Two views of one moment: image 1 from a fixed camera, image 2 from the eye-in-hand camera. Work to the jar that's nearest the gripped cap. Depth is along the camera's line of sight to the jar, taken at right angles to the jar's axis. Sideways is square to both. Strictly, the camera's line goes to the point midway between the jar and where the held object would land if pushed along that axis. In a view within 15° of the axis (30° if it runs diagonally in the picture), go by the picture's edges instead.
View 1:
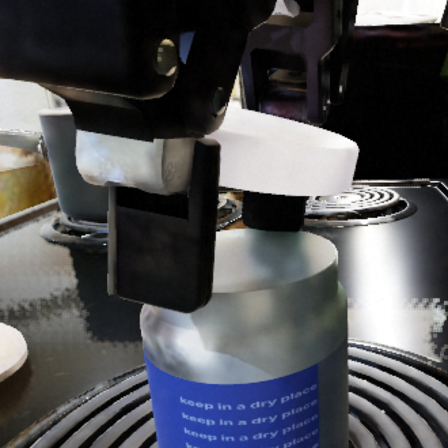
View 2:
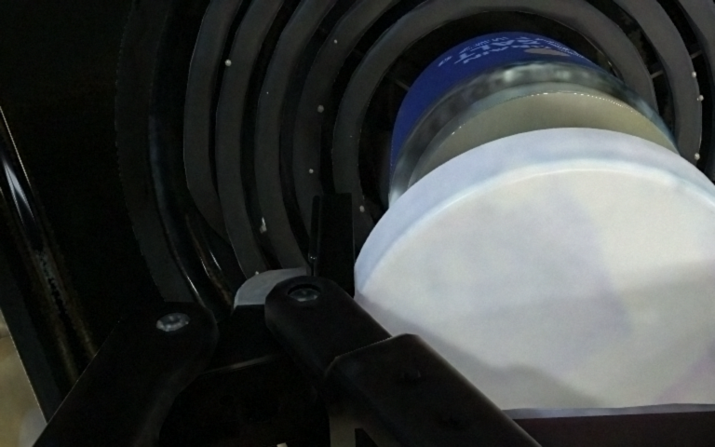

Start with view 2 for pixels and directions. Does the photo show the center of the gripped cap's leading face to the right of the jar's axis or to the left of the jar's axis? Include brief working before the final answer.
Leading end at [541, 305], jar at [548, 236]
Gap along the axis ≈ 29.1 mm
Pushed straight on, it lands at [517, 250]
Its miss has a component of 33.8 px to the left
Scale that way ≈ 5.06 px/mm
Offset = 33.8 / 5.06 = 6.7 mm
Answer: left
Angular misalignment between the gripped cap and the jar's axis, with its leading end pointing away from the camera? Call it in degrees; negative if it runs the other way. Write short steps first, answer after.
If it were straight, the gripped cap would be seen about 24° from end-on
It's seen about 38° from end-on
Its back end leans 38 - 24 = 14° further from the camera, so its leading end points nearer to the camera
Answer: -14
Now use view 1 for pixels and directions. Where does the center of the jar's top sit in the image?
[243, 253]
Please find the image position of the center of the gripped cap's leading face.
[234, 160]
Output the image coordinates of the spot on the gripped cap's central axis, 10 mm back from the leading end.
[239, 123]
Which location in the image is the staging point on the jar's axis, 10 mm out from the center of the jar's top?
[240, 221]
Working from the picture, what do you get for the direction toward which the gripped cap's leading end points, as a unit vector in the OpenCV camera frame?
[-0.21, 0.93, 0.31]
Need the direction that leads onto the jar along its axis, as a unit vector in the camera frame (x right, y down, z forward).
[0.03, 0.95, 0.32]
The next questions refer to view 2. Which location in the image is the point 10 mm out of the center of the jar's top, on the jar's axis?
[558, 253]
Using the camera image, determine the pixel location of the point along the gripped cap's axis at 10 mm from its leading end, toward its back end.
[555, 342]
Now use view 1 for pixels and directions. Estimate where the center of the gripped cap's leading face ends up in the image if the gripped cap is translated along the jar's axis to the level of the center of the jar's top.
[243, 260]
